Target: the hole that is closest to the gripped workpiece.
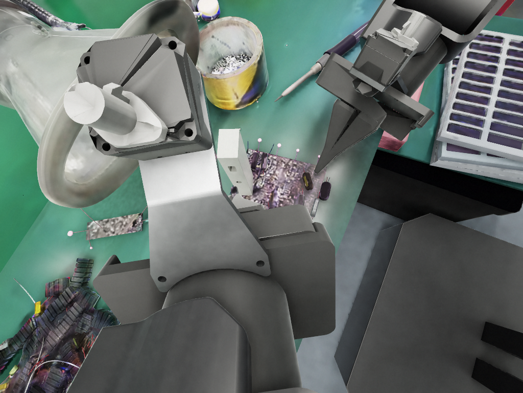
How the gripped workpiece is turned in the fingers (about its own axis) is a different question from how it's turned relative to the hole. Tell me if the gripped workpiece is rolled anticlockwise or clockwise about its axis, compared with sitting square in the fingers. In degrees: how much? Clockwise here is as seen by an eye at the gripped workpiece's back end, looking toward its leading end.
Can't tell exactly from this view: somewhere between 6° clockwise and 32° anticlockwise. I'd look again from closer, or from another side.

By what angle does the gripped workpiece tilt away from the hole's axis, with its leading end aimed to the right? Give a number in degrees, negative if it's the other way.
-10

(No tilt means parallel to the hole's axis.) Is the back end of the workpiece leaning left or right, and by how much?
Right, 10°

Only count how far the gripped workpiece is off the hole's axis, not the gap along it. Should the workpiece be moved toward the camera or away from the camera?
toward the camera

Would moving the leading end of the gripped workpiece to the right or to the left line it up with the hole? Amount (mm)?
2 mm left

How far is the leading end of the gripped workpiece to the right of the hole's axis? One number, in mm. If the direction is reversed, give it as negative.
2

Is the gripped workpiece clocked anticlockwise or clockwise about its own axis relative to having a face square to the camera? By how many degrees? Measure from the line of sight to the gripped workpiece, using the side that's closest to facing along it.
Can't tell exactly from this view: somewhere between 8° clockwise and 29° anticlockwise. A closer look or another angle would help.

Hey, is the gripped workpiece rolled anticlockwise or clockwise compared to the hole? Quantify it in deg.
Can't tell exactly from this view: probably between 13° clockwise and 25° anticlockwise. I'd look again from closer, or from another side.
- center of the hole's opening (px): (232, 169)
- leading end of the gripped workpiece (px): (234, 186)
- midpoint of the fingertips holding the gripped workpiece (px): (235, 201)
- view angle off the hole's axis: 68°
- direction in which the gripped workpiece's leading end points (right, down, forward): [-0.15, -0.95, 0.27]
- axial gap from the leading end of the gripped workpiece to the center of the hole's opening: 13 mm
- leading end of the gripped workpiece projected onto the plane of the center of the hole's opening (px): (235, 172)
